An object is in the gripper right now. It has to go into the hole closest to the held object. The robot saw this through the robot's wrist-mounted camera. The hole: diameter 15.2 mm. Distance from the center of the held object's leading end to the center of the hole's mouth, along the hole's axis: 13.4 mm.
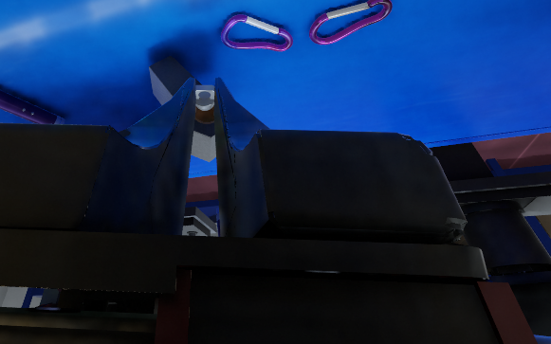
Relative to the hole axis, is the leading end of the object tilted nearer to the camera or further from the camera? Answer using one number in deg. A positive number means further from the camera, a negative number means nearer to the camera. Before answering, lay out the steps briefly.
Leading end at x=204, y=103
10 mm back along its center line: x=204, y=91
If it were straight, that would be at x=205, y=92
The difference has a component of 0.3 px further from the camera
At about 1.55 px/mm, that's 0.3 / 1.55 = 0.2 mm
Its rear end leans asin(0.2 / 10) = 1° that way, so its leading end points nearer to the camera
So: -1
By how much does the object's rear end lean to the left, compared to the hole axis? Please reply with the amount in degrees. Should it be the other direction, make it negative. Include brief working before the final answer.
Leading end at x=204, y=103
10 mm back along its center line: x=204, y=91
If it were straight, that would be at x=205, y=92
The difference has a component of 0.7 px to the left
At about 1.94 px/mm, that's 0.7 / 1.94 = 0.4 mm
Its rear end leans asin(0.4 / 10) = 2° that way, so its leading end points to the right
So: +2
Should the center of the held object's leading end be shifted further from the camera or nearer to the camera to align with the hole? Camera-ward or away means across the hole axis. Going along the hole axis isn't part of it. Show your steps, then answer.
Leading end at x=204, y=103, hole at x=206, y=110
Gap along the axis ≈ 13.4 mm
Pushed straight in, it lands at x=204, y=117
Its miss has a component of 6.4 px nearer to the camera
Scale that way ≈ 1.48 px/mm
Offset = 6.4 / 1.48 = 4.3 mm
So: further
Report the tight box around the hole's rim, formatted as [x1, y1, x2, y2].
[193, 100, 219, 122]
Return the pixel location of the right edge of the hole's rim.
x=219, y=111
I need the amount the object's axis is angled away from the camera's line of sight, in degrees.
36°
